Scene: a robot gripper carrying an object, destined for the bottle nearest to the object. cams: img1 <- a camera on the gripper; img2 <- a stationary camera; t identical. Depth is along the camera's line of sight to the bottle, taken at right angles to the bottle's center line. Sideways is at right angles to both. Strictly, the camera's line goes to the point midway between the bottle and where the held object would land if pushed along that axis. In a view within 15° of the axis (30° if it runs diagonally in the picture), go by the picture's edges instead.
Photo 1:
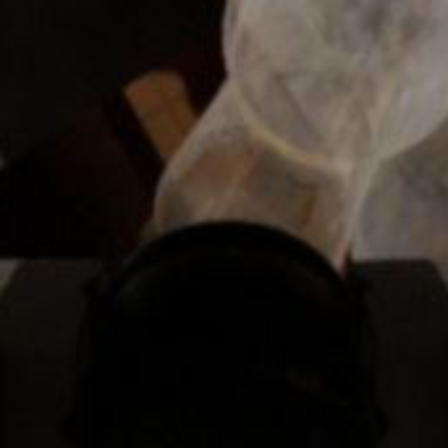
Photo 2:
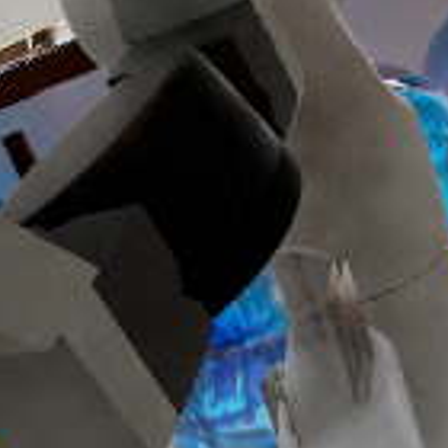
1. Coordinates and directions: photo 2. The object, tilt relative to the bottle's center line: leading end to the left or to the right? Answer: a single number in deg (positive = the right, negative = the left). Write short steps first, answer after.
Leading end at (193, 255)
10 mm back along its center line: (132, 192)
If it were straight, that would be at (160, 172)
The difference has a component of 33.4 px to the left
At about 9.54 px/mm, that's 33.4 / 9.54 = 3.5 mm
Its back end leans asin(3.5 / 10) = 20° that way, so its leading end points to the right
Final answer: 20
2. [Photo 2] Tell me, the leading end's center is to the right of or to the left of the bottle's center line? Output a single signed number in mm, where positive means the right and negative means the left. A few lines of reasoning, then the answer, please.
Leading end at (193, 255), bottle at (243, 299)
Gap along the axis ≈ 7.1 mm
Pushed straight on, it lands at (215, 311)
Its miss has a component of 30.4 px to the left
Scale that way ≈ 9.07 px/mm
Offset = 30.4 / 9.07 = 3.4 mm
Final answer: -3.4
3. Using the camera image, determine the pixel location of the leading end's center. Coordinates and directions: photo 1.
(226, 320)
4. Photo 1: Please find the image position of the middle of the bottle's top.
(225, 266)
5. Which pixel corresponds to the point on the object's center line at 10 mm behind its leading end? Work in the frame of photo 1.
(226, 399)
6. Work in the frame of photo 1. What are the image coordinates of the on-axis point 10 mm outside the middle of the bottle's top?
(203, 310)
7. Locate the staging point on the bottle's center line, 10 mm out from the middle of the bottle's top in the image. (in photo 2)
(213, 219)
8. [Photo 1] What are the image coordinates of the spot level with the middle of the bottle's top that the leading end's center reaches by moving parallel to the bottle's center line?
(240, 288)
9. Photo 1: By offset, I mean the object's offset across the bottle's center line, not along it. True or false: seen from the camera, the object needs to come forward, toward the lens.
True
